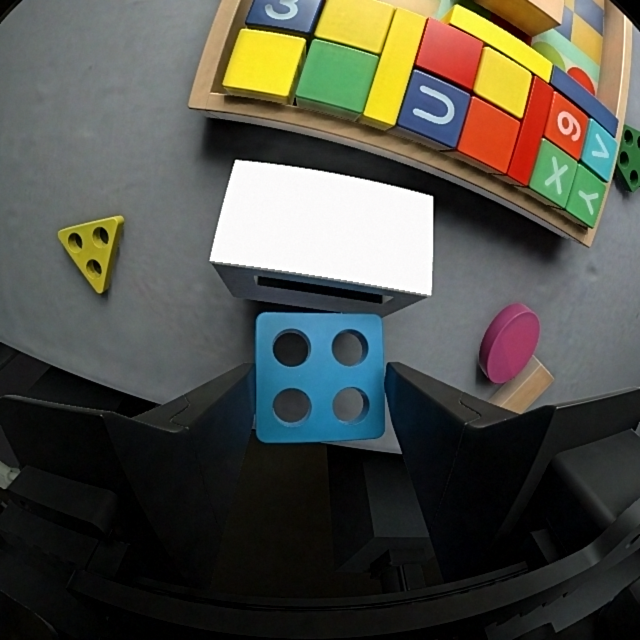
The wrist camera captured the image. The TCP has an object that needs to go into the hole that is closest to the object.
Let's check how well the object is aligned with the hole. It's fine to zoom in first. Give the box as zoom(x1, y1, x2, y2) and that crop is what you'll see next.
zoom(200, 260, 440, 500)
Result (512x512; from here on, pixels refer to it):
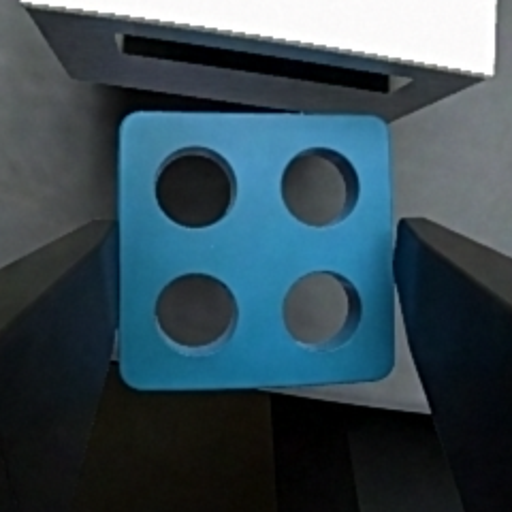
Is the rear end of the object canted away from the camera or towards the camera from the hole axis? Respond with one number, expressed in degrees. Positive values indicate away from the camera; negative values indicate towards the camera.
-2
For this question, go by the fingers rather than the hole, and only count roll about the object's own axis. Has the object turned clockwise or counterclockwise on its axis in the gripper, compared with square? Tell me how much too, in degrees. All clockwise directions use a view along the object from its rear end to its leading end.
clockwise, 6°
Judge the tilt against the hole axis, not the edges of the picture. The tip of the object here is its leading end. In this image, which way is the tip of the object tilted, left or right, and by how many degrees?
Left, 8 degrees
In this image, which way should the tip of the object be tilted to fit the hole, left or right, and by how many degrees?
Right, 8 degrees
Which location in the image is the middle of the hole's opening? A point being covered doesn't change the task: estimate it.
[262, 64]
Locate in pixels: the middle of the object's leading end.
[254, 117]
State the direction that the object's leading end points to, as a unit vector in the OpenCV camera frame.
[-0.01, -0.98, 0.18]
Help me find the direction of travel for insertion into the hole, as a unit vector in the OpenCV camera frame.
[0.12, -0.98, 0.15]
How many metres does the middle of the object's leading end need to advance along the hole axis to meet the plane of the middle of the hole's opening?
0.0091 m
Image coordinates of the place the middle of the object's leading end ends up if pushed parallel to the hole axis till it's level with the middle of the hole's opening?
[261, 65]
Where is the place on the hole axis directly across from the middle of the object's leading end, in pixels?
[255, 117]
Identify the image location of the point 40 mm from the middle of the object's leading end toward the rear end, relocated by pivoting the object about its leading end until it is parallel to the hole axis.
[224, 356]
